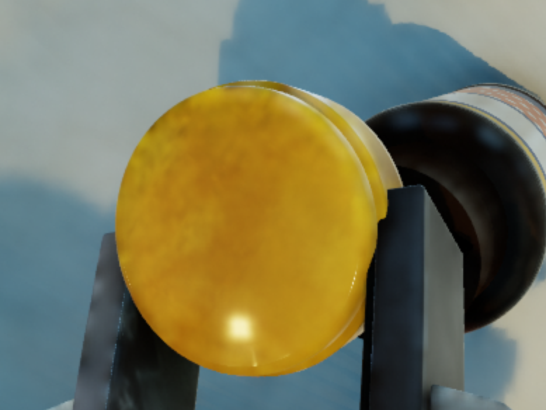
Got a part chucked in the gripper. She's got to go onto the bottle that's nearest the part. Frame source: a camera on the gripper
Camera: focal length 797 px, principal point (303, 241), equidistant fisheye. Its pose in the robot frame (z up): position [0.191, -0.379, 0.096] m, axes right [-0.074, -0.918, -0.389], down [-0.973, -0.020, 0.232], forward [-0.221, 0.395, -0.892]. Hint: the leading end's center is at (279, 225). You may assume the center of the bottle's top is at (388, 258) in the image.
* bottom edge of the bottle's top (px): (385, 347)
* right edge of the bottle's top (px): (482, 268)
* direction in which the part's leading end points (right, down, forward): [0.42, -0.08, 0.90]
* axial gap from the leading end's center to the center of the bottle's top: 18.7 mm
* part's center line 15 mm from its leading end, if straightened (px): (231, 250)
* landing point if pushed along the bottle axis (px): (325, 201)

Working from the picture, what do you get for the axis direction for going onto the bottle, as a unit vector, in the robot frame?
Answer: [0.00, 0.00, -1.00]

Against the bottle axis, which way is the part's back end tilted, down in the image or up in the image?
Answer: up

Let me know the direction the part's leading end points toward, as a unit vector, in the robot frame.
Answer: [-0.15, -0.02, -0.99]

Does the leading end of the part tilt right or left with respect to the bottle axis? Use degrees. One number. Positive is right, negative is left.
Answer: 2

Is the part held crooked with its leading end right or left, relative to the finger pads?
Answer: right

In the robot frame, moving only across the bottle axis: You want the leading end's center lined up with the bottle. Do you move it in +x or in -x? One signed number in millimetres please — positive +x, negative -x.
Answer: -9.6

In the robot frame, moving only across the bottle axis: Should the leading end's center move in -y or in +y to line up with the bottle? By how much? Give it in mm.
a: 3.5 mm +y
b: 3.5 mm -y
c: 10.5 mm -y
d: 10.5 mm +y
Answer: c

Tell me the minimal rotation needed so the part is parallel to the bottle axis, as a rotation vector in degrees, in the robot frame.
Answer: [1, -9, 0]

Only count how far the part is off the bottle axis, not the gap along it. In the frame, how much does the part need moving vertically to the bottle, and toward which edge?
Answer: 8.7 mm, toward the bottom edge

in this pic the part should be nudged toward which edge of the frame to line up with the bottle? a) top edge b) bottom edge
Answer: b
